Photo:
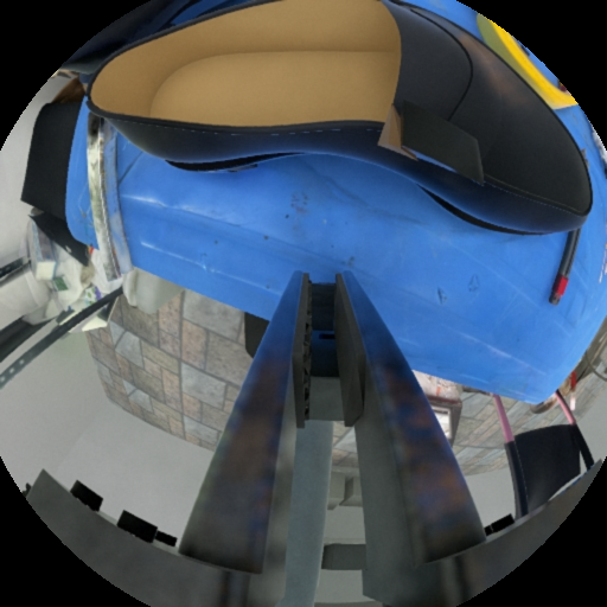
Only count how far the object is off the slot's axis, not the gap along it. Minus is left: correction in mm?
5.7 mm
